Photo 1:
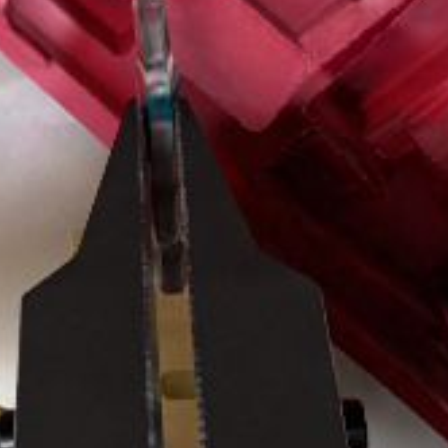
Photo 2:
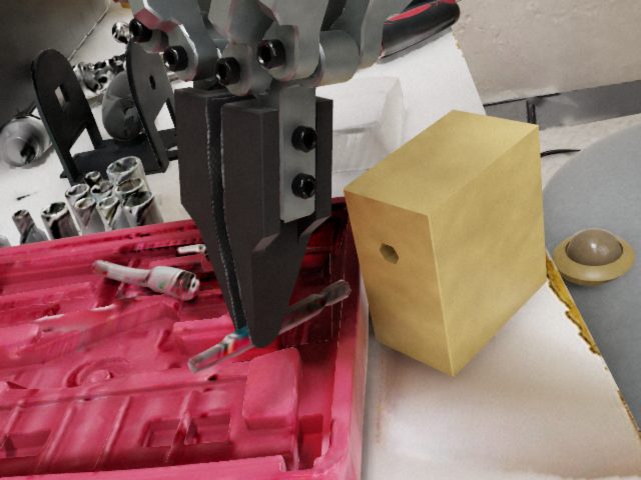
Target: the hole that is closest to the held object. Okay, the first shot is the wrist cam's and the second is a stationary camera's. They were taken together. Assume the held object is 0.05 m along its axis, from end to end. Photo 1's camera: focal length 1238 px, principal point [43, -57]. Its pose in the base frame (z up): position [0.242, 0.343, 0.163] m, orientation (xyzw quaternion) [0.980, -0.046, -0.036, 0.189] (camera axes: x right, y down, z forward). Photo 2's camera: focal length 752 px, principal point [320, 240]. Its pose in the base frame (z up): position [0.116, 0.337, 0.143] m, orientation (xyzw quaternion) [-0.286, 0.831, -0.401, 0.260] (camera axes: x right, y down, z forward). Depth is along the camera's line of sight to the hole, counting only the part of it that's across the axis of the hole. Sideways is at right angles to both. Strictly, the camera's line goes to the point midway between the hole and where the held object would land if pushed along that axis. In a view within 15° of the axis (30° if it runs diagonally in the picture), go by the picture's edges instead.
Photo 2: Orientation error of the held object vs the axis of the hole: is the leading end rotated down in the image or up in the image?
Down
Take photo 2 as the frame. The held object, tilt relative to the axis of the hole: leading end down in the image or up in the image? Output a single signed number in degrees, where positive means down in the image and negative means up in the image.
10
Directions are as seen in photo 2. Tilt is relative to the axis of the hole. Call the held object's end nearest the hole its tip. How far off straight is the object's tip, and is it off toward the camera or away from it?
9°, away from the camera
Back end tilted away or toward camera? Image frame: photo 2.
toward
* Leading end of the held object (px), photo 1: [172, 283]
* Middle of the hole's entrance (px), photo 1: [180, 384]
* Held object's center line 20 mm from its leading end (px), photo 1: [166, 180]
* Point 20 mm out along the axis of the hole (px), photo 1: [170, 269]
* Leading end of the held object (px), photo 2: [345, 287]
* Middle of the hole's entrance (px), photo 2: [389, 253]
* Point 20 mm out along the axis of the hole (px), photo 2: [341, 293]
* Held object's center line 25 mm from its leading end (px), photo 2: [274, 323]
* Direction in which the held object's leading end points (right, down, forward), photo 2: [0.72, -0.31, 0.62]
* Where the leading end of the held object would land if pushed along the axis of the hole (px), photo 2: [388, 252]
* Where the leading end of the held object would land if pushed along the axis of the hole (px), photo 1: [180, 387]
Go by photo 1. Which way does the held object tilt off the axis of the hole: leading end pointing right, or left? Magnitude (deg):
1° left
